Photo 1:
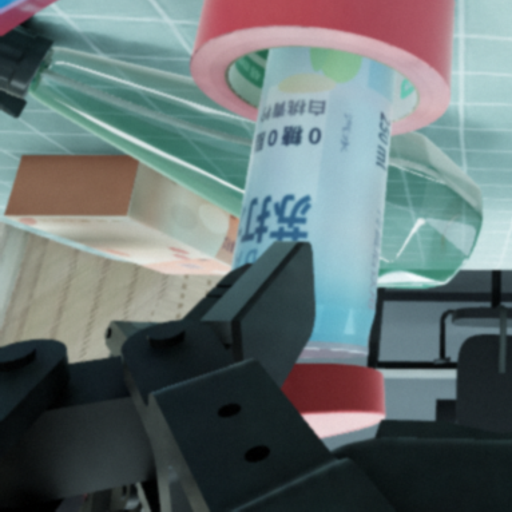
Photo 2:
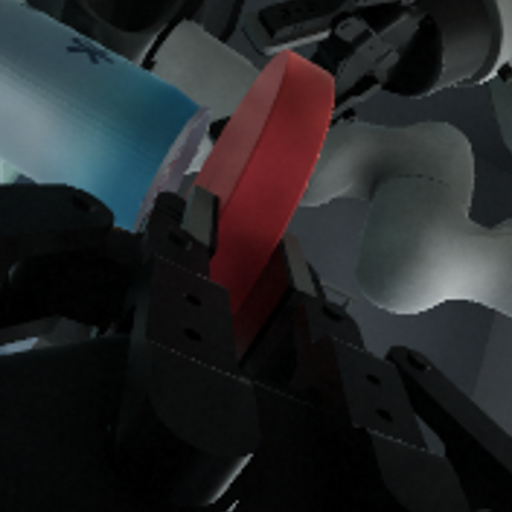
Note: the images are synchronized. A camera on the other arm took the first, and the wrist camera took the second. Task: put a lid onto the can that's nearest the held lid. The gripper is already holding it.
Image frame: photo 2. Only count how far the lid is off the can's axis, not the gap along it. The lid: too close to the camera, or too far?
Too close
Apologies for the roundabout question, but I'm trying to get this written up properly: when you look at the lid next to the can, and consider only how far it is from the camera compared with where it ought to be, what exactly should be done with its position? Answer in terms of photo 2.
Move it farther from the camera
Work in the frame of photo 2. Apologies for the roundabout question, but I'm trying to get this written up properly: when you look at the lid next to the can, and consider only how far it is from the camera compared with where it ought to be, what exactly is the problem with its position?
It's too close to the camera
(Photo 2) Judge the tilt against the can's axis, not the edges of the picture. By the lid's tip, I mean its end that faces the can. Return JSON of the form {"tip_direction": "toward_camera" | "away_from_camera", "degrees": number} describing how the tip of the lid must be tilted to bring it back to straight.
{"tip_direction": "away_from_camera", "degrees": 10}
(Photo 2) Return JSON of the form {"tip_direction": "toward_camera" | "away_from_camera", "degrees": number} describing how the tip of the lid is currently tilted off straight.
{"tip_direction": "toward_camera", "degrees": 10}
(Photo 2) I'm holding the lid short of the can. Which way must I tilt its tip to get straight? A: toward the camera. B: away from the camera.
B
